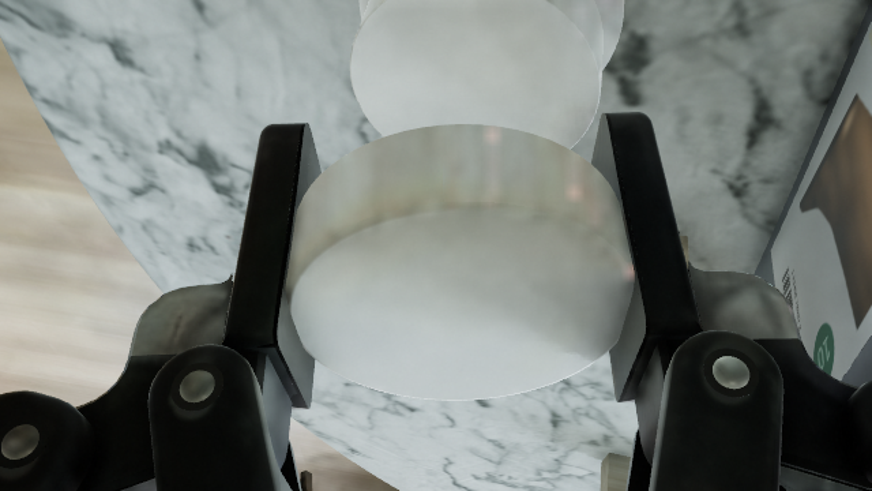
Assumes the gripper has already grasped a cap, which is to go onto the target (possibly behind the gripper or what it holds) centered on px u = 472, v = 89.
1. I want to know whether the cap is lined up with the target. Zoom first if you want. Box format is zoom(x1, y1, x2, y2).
zoom(190, 0, 660, 470)
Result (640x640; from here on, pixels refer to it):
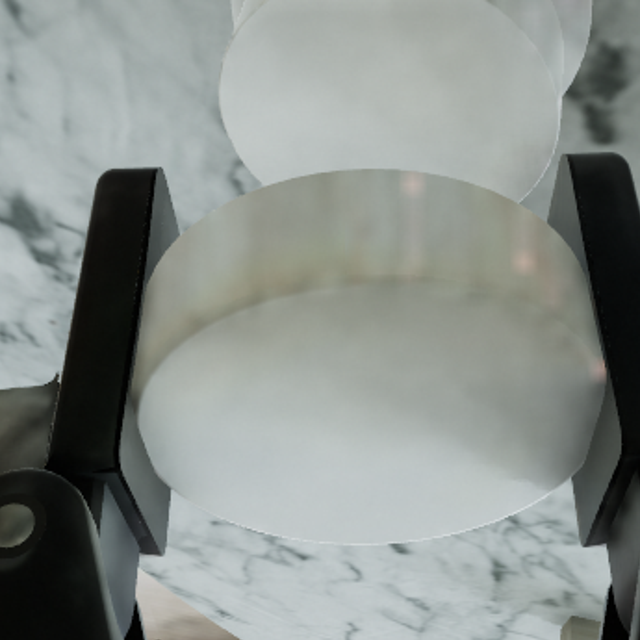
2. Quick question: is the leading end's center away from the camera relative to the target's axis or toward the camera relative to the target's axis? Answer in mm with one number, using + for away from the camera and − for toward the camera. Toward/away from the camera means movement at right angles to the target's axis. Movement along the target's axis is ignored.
5
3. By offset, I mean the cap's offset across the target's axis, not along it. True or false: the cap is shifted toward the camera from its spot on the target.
False
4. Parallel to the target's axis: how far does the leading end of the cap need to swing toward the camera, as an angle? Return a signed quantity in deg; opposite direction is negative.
2.0
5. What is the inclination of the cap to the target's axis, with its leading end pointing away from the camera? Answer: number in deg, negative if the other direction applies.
2.0
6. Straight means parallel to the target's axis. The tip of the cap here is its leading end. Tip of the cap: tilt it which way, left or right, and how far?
10.2° to the right
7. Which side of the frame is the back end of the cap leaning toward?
Right
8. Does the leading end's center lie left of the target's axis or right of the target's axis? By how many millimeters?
right, 3 mm
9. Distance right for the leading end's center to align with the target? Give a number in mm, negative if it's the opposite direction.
-3
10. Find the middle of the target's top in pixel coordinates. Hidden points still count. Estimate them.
[385, 122]
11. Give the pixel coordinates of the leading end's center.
[365, 333]
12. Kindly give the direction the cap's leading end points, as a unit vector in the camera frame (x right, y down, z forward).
[-0.01, -0.78, 0.63]
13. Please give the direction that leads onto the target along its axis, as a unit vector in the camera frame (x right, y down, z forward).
[0.17, -0.78, 0.61]
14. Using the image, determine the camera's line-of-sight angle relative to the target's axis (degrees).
40.8°
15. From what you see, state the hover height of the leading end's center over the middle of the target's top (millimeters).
28 mm
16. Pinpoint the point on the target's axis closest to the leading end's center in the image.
[346, 301]
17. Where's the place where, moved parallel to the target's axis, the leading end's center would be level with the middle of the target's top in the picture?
[400, 154]
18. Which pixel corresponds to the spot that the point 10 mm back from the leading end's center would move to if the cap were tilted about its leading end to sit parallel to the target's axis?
[350, 411]
